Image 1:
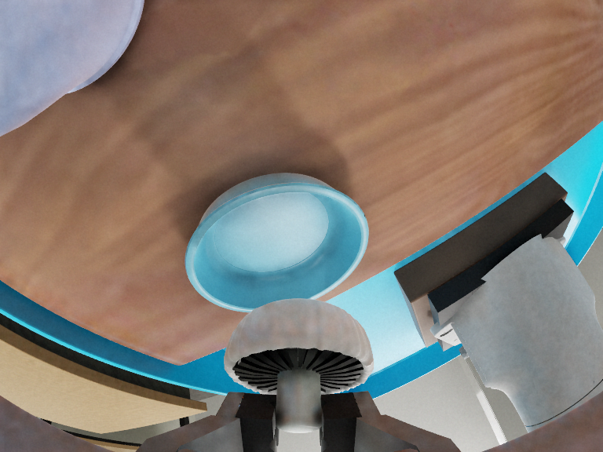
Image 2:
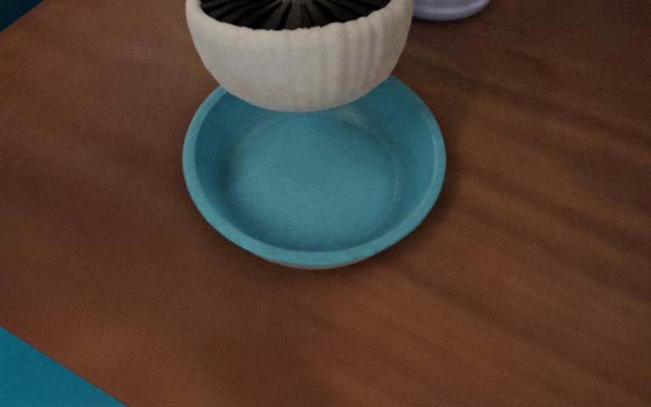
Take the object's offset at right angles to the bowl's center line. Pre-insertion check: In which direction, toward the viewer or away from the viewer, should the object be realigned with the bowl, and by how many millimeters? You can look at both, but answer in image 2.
Away from the viewer, 1.4 mm
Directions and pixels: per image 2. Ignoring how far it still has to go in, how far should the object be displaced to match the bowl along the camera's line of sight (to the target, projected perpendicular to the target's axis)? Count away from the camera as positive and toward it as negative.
+1.4 mm
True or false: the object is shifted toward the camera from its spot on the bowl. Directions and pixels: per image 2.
True
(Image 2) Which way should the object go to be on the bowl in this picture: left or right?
right
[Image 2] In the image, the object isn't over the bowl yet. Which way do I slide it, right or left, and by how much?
Right, 2.2 mm
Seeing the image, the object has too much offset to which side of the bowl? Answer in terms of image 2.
The left
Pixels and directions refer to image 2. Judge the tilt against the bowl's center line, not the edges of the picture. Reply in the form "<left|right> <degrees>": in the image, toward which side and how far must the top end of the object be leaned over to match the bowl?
right 4.1
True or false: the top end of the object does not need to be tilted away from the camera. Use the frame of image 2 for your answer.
True
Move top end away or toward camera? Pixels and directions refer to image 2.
toward
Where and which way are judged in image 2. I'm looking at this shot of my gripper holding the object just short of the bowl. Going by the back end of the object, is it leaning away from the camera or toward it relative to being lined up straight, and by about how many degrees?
Away from the camera, 15.8°
